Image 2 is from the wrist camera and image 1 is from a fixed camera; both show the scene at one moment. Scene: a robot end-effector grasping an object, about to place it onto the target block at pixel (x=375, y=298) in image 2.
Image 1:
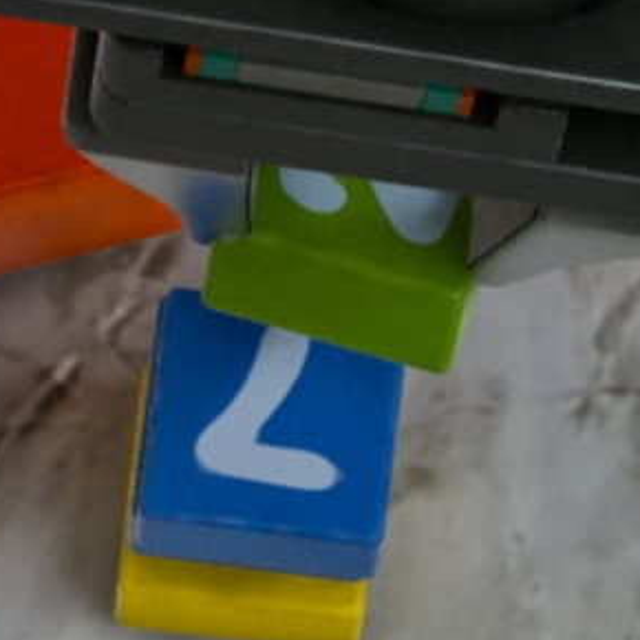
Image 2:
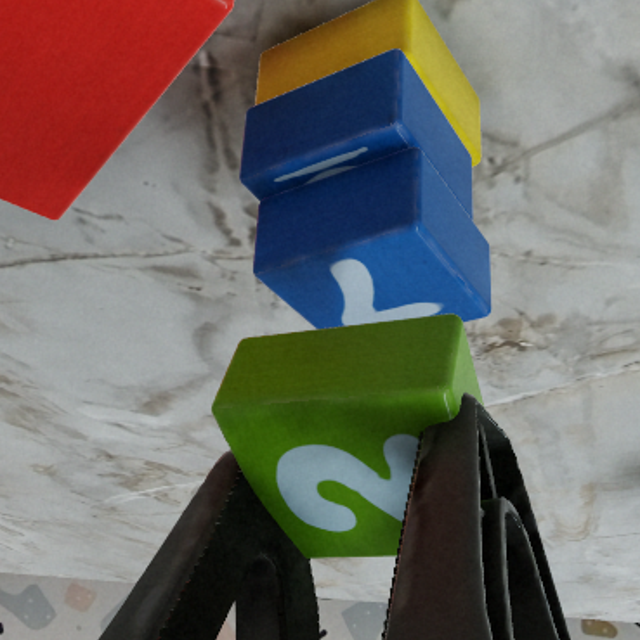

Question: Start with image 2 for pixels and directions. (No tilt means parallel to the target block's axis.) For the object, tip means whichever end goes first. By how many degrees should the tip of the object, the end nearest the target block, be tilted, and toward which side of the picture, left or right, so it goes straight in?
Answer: 9° to the left
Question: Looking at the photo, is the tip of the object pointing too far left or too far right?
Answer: It's pointing too far right.
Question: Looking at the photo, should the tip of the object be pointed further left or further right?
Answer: It should be pointed further left.
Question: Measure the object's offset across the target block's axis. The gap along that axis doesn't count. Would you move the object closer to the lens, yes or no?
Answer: No
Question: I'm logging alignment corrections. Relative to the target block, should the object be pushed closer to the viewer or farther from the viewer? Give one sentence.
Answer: It should be pushed farther from the viewer.
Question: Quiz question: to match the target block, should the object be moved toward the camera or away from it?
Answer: Away from it
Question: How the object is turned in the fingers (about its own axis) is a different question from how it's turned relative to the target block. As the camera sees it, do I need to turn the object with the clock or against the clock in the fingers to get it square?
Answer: against
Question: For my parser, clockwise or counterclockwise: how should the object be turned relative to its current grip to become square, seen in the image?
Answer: counterclockwise
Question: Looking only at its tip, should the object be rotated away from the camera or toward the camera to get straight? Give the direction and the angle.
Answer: Toward the camera, 22°
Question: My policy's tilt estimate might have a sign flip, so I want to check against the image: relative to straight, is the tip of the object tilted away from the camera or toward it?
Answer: The tip is tilted away from the camera.
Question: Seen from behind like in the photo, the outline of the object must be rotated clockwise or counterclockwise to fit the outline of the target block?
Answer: counterclockwise
